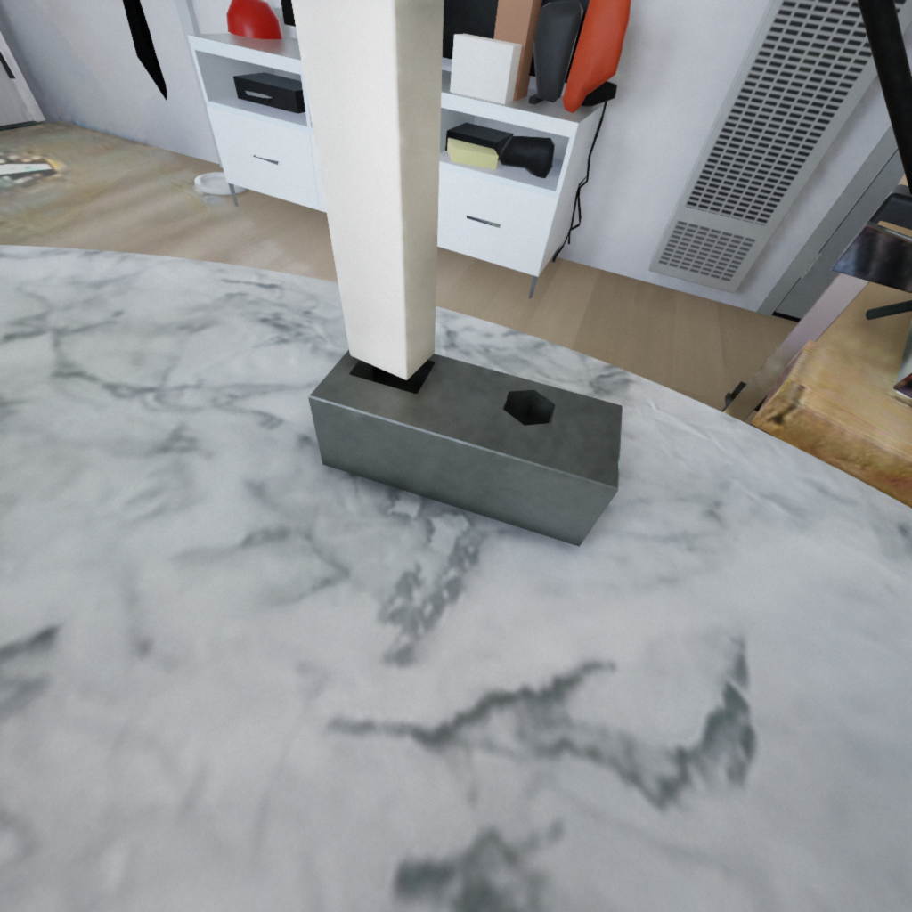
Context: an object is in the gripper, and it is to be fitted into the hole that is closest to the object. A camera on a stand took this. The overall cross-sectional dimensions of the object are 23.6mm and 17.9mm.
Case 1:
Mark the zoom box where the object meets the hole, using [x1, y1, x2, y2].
[190, 120, 580, 510]
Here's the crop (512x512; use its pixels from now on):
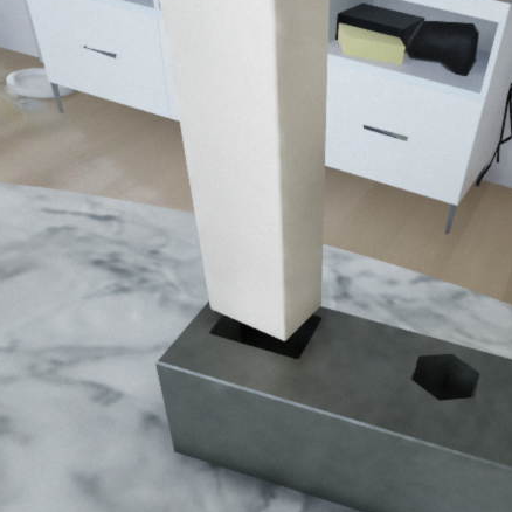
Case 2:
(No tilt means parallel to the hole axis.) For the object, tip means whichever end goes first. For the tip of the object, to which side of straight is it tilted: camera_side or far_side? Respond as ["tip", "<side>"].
["tip", "far_side"]
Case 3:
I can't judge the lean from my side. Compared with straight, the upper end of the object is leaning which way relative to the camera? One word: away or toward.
toward
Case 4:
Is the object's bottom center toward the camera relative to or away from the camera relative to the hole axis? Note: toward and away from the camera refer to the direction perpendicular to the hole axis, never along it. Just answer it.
away
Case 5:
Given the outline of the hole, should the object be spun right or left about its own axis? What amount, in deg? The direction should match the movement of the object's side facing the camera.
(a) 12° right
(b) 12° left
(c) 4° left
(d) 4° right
a
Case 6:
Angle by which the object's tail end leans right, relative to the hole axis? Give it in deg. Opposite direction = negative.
-3
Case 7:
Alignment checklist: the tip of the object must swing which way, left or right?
left
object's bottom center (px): (266, 307)
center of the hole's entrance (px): (267, 325)
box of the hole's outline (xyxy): [208, 294, 322, 359]
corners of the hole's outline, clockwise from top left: (239, 294), (322, 317), (298, 359), (208, 333)
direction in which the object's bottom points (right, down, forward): [-0.06, 0.63, 0.78]
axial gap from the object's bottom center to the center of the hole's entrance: 3 mm
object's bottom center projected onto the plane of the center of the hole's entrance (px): (266, 315)
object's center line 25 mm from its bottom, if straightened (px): (265, 217)
